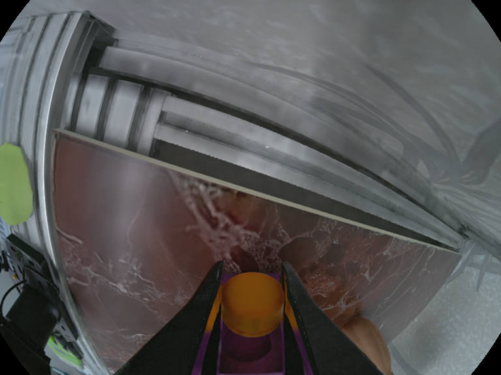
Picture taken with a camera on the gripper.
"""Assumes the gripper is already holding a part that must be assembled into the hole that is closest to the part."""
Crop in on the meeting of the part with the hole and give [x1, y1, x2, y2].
[180, 245, 310, 375]
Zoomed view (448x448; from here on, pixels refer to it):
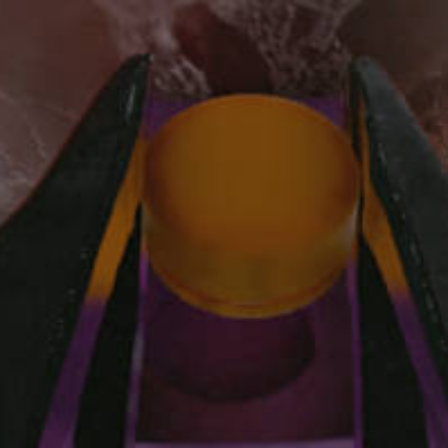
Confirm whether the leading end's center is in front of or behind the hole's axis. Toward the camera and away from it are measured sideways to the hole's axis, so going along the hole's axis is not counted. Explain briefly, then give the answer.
Leading end at (248, 234), hole at (227, 323)
Gap along the axis ≈ 24.7 mm
Pushed straight in, it lands at (247, 308)
Its miss has a component of 15.7 px away from the viewer
Scale that way ≈ 4.71 px/mm
Offset = 15.7 / 4.71 = 3.3 mm
=> Behind
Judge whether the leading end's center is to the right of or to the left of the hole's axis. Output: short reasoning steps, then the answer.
Leading end at (248, 234), hole at (227, 323)
Gap along the axis ≈ 24.7 mm
Pushed straight in, it lands at (247, 308)
Its miss has a component of 19.5 px to the right
Scale that way ≈ 5.86 px/mm
Offset = 19.5 / 5.86 = 3.3 mm
=> Right
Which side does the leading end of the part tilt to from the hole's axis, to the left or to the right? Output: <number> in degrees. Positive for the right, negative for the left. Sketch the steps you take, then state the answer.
Leading end at (248, 234)
10 mm back along its center line: (249, 195)
If it were straight, that would be at (249, 196)
The difference has a component of 0.2 px to the right
At about 7.23 px/mm, that's 0.2 / 7.23 = 0.0 mm
Its rear end leans asin(0.0 / 10) = 0° that way
=> 0
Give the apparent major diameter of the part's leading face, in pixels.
205 px
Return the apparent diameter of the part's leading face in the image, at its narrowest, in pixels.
155 px
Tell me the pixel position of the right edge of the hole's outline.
(320, 321)
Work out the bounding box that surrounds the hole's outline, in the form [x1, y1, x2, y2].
[134, 252, 320, 402]
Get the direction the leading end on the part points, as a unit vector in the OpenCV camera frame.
[-0.01, 0.95, 0.31]
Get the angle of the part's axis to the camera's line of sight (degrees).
36°
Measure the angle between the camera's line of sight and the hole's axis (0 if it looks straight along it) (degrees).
27°
